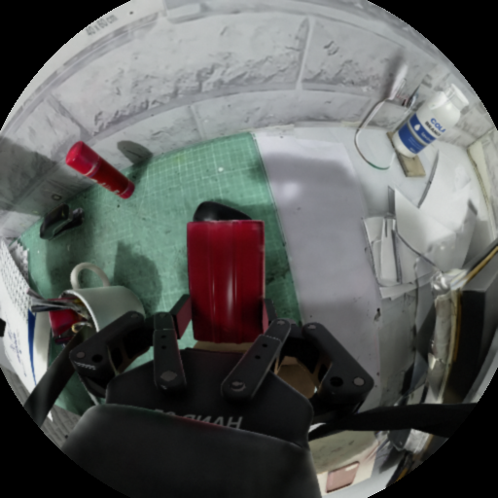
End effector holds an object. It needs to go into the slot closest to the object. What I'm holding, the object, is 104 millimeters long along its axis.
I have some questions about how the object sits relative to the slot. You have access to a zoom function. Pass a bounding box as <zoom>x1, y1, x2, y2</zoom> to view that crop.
<zoom>120, 160, 330, 370</zoom>
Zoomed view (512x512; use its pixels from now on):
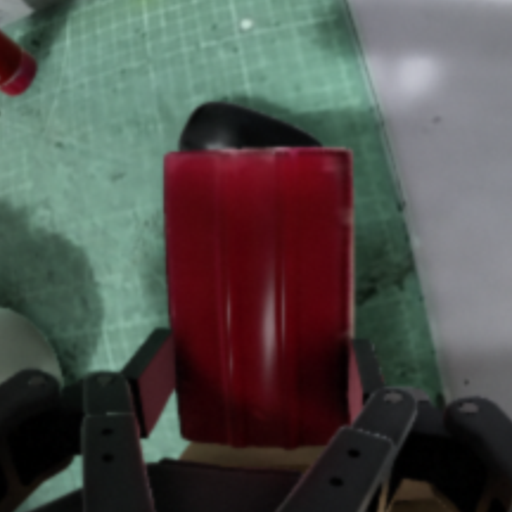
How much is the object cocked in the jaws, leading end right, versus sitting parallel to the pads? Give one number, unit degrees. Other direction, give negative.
3
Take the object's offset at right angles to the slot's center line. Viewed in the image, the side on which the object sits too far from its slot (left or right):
Left
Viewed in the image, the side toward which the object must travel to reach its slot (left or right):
Right
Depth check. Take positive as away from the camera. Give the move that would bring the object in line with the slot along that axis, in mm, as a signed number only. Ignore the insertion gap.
-4
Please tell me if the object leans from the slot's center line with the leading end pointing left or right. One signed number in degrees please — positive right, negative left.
-1
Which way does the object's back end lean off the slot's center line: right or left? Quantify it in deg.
1° right
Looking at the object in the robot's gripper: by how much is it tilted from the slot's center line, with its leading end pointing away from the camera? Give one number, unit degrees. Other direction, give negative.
9
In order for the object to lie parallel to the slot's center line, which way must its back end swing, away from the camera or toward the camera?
away
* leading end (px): (264, 446)
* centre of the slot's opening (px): (305, 469)
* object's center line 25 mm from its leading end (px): (261, 384)
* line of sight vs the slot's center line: 65°
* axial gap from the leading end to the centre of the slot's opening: 8 mm
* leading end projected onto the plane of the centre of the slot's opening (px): (266, 466)
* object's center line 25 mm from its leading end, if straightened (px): (260, 381)
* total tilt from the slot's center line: 9°
